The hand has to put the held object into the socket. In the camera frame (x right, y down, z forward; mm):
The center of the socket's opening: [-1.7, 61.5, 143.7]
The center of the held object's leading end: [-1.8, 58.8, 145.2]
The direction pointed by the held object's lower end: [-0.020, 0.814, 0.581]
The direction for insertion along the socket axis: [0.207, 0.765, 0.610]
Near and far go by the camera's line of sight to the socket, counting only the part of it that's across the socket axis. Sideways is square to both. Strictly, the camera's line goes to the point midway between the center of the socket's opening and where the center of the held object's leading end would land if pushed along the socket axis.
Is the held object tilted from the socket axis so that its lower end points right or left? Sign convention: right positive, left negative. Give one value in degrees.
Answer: -13

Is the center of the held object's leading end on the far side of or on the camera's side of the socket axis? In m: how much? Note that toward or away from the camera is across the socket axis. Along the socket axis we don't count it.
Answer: Far side, 0.003 m

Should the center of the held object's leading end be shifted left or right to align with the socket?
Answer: Left
